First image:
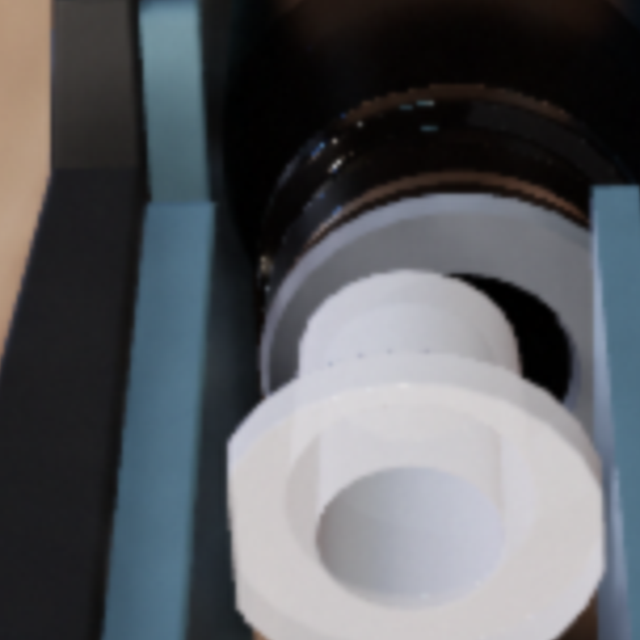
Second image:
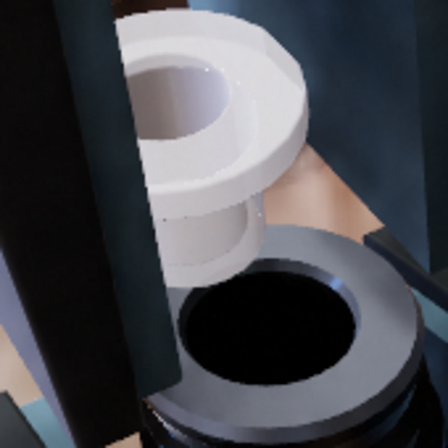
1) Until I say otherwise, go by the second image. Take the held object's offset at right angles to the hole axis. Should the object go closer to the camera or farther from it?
Closer
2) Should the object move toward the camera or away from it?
toward
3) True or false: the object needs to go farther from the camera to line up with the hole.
False
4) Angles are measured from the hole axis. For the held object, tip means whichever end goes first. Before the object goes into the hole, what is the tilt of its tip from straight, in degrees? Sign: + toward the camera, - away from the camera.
-5°
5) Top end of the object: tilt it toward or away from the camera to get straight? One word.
away
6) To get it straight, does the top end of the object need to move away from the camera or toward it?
Away
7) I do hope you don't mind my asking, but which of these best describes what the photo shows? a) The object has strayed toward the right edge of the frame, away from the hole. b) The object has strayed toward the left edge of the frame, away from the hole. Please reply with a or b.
b
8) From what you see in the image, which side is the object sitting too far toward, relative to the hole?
The left
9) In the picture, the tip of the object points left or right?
left
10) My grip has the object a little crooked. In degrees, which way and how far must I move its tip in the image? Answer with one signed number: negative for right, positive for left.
-2°
